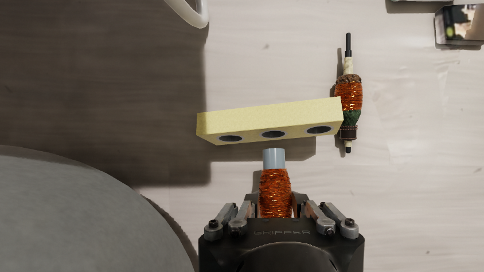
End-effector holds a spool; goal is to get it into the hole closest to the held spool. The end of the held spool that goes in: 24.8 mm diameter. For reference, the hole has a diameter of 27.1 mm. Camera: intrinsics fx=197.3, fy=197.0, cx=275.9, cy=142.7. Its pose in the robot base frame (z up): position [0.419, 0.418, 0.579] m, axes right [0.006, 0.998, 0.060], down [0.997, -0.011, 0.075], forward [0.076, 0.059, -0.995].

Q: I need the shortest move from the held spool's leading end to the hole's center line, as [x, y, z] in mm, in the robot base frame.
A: [0.0, 0.6, 0.1]
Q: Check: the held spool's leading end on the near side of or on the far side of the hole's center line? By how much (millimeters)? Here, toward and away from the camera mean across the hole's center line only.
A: Hard to tell from this view: somewhere between 10.0 mm to the near side and 7.0 mm to the far side. I'd look again from closer, or from another side.
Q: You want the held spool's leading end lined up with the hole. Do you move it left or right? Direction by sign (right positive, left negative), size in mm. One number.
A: +0.6
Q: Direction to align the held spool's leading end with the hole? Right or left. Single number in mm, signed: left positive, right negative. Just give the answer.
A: -0.6
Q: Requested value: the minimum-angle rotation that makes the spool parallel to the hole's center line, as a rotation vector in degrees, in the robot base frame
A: [0, -4, 1]
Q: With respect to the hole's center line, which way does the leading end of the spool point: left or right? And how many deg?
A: Right, 1°
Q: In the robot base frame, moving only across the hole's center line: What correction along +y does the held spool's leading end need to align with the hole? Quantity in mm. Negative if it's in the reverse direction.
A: +0.6
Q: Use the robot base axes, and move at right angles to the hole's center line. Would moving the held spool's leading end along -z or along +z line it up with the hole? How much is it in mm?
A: Unclear from this view: somewhere between 4.0 mm -z and 14.0 mm +z. A closer look or another angle would help.
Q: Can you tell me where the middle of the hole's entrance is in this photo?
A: (273, 134)
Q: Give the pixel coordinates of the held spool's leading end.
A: (273, 149)
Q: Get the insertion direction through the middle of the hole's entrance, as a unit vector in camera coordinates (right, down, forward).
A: [-0.05, -0.97, 0.25]
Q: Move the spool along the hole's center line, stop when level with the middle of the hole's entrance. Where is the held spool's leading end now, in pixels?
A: (272, 134)
